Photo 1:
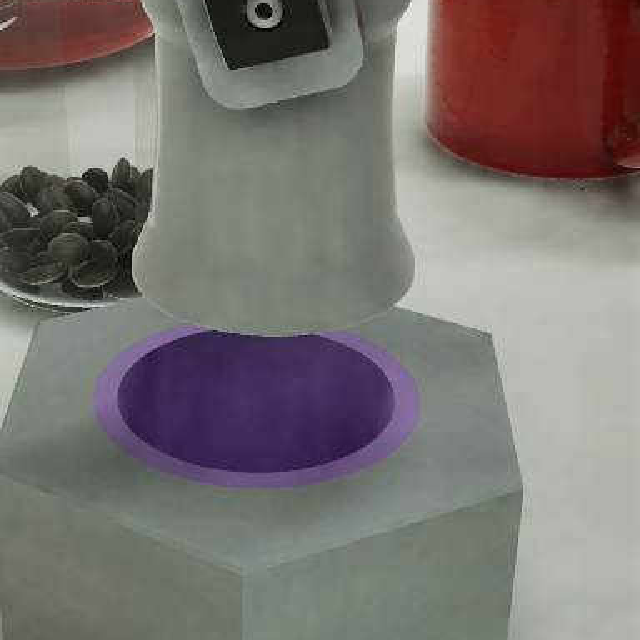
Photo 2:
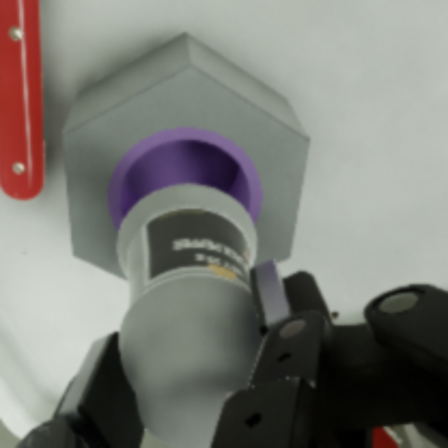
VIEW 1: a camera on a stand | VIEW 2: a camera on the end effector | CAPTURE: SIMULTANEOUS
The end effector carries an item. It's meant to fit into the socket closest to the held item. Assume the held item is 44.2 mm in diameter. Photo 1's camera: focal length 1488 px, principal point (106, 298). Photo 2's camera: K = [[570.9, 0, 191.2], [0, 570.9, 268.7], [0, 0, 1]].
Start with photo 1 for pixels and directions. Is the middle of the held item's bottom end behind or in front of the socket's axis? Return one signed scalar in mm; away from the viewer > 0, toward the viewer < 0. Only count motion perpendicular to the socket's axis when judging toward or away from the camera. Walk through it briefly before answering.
Photo 1: leading end at (271, 271), socket at (254, 393)
Photo 2: leading end at (187, 245), socket at (185, 201)
Let g be the gap along the axis, d the offset away from photo 1's camera, and s the offset to the right in photo 1
s ≈ 2.5 mm
In photo 1 it looks 19.4 mm out along the axis: 0.85 g + 0.52 d = 19.4
In photo 2 it looks -0.6 mm across the axis (right is positive): 0.91 d + 0.43 s = -0.6
Solving: g = 23.9 mm, d = -1.8 mm
Answer: -1.8

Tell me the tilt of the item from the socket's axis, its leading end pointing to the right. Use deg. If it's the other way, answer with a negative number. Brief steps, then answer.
Leading end at (271, 271)
20 mm back along its center line: (273, 153)
If it were straight, that would be at (273, 153)
The difference has a component of 0.1 px to the left
At about 6.63 px/mm, that's 0.1 / 6.63 = 0.0 mm
Its back end leans asin(0.0 / 20) = 0° that way
Answer: 0

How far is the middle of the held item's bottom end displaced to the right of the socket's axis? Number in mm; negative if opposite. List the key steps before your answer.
Leading end at (271, 271), socket at (254, 393)
Gap along the axis ≈ 23.9 mm
Pushed straight in, it lands at (270, 399)
Its miss has a component of 15.4 px to the right
Scale that way ≈ 6.05 px/mm
Offset = 15.4 / 6.05 = 2.5 mm
Answer: 2.5

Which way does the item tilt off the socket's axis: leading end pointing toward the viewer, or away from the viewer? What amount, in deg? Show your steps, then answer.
Leading end at (271, 271)
20 mm back along its center line: (273, 153)
If it were straight, that would be at (273, 153)
The difference has a component of 0.4 px away from the viewer
At about 2.53 px/mm, that's 0.4 / 2.53 = 0.2 mm
Its back end leans asin(0.2 / 20) = 1° that way, so its leading end points toward the viewer
Answer: Toward, 1°
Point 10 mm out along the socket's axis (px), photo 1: (255, 341)
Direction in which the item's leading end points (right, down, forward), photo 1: [0.04, 0.89, 0.46]
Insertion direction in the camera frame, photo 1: [0.04, 0.88, 0.47]
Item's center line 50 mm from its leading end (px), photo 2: (196, 352)
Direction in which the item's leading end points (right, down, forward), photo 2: [-0.05, -0.56, 0.82]
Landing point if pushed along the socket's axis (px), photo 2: (184, 209)
